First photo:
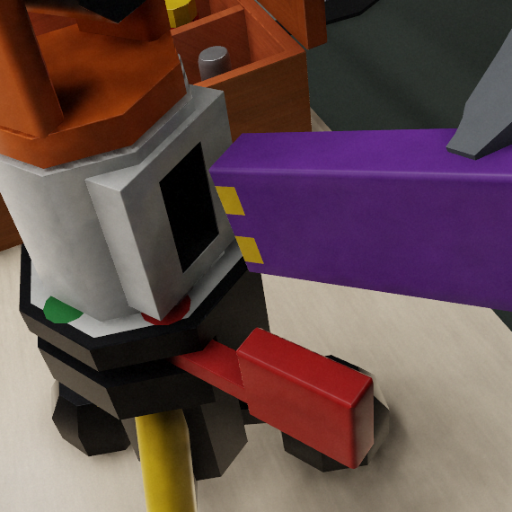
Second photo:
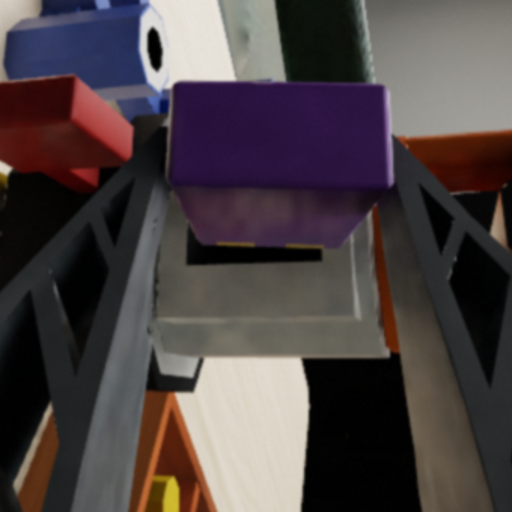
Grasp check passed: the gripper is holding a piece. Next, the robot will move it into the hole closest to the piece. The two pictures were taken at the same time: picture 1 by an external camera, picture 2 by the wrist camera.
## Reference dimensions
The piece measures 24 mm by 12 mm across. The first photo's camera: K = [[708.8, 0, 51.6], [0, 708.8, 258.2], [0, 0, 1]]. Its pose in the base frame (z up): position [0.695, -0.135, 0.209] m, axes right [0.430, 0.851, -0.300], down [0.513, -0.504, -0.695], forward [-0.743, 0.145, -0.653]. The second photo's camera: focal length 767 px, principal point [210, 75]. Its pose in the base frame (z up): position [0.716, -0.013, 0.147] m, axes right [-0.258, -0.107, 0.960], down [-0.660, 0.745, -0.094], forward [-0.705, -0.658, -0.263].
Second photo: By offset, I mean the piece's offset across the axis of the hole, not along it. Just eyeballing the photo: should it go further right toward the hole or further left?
It should go further left.

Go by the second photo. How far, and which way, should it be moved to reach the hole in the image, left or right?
6.1 mm left

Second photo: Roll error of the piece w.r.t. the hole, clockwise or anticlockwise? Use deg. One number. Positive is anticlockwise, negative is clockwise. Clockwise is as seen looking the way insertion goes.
-2

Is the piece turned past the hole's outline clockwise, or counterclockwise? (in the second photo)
clockwise

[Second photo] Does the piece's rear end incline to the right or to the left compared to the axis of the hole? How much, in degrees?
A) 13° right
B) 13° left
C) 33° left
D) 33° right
A

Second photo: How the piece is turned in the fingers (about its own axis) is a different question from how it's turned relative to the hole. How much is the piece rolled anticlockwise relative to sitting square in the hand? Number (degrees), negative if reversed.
0

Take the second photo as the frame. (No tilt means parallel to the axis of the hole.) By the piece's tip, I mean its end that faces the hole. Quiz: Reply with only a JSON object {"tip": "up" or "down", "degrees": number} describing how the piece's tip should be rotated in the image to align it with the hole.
{"tip": "down", "degrees": 3}
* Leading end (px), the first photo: [243, 204]
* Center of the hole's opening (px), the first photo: [191, 210]
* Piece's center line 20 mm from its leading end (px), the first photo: [347, 211]
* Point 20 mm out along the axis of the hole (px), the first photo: [281, 240]
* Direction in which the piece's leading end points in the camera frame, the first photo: [-0.63, -0.12, 0.76]
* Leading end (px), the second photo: [270, 211]
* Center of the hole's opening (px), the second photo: [252, 226]
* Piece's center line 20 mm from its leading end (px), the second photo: [272, 186]
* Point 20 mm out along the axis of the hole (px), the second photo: [223, 201]
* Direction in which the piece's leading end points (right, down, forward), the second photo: [0.05, 0.34, 0.94]
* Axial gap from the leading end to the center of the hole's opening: 12.8 mm
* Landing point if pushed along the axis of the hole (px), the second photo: [284, 226]
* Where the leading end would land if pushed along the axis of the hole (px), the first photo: [186, 186]
